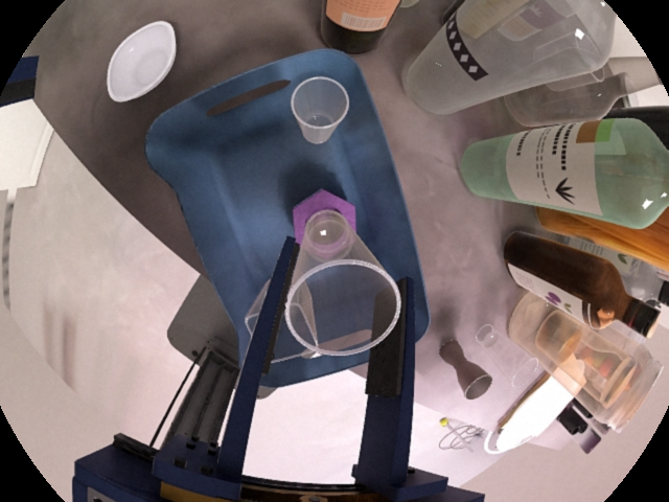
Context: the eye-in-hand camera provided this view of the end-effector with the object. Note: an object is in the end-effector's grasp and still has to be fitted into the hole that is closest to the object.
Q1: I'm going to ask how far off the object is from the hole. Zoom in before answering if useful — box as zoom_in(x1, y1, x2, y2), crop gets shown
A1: zoom_in(250, 180, 430, 360)
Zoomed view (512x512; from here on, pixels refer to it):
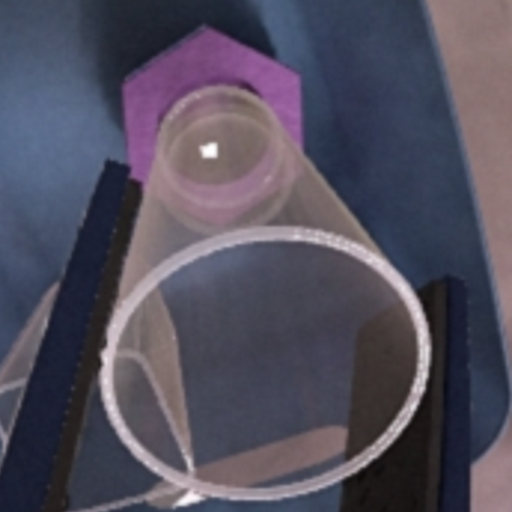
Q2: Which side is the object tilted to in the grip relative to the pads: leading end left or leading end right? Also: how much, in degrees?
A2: 1° right
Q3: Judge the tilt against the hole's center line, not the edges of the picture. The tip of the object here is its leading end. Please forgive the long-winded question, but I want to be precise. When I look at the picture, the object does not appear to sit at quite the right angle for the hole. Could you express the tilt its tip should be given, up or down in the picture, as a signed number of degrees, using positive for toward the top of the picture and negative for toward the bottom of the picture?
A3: -7°
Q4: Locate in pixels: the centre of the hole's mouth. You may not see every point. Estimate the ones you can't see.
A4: (214, 129)
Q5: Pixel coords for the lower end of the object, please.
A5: (220, 147)
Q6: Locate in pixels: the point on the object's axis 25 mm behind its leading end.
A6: (227, 179)
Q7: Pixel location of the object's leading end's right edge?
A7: (283, 146)
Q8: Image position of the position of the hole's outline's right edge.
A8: (271, 128)
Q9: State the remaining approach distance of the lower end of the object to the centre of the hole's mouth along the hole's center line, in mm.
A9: Hard to tell from nearly end-on: probably 12 to 35 mm. A side view would help.
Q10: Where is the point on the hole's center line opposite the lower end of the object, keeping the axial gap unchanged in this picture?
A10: (220, 147)
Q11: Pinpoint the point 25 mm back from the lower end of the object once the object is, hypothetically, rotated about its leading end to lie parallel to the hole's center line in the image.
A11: (226, 166)
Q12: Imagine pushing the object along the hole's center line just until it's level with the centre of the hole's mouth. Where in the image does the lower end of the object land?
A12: (214, 128)
